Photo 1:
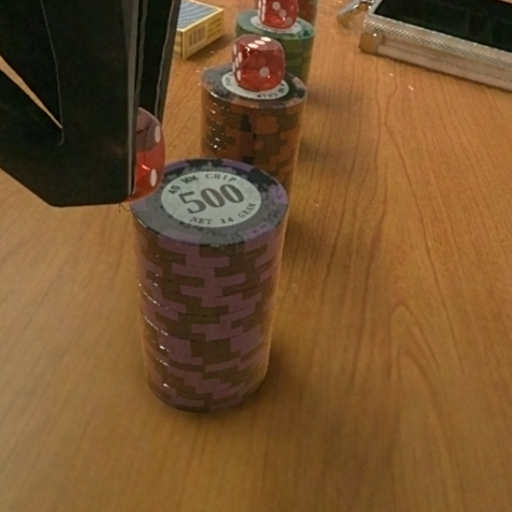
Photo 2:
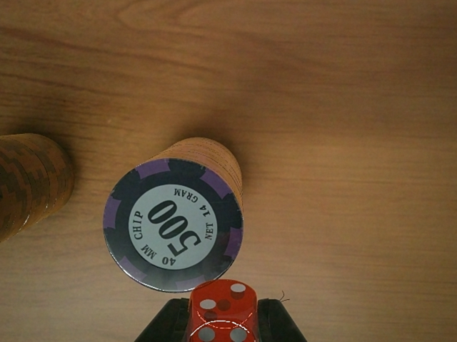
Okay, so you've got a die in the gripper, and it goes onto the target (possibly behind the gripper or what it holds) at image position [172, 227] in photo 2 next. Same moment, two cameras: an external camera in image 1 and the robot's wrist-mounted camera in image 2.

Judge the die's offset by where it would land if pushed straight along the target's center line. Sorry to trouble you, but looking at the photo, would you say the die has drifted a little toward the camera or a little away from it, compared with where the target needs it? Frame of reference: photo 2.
away
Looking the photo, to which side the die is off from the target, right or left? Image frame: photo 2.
Right
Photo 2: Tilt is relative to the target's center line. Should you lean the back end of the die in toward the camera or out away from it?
toward
